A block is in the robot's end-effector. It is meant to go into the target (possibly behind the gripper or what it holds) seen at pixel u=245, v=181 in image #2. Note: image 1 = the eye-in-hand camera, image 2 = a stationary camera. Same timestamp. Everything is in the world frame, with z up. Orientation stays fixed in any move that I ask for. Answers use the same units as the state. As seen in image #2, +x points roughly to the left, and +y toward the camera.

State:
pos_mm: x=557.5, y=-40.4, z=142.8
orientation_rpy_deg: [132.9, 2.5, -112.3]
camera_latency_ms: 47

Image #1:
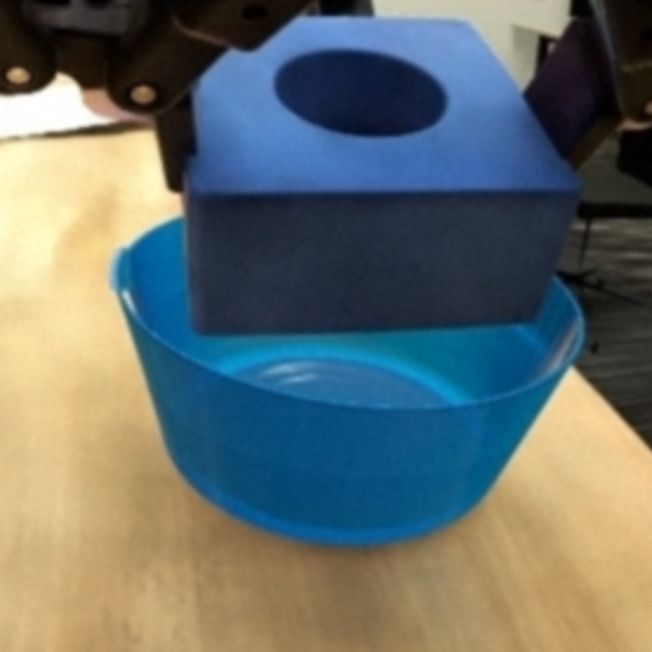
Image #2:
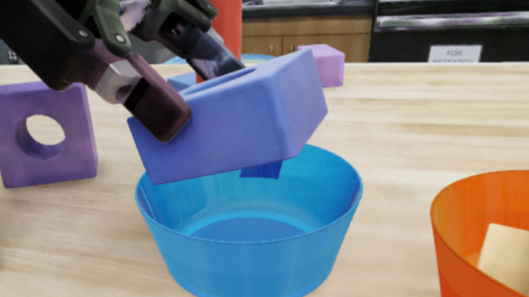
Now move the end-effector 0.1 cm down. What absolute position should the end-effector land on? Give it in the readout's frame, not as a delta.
x=557.5, y=-40.4, z=141.8
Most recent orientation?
[132.9, 2.5, -112.3]
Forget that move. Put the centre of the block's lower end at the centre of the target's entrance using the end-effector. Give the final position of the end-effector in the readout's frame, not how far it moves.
x=557.7, y=-34.9, z=126.5
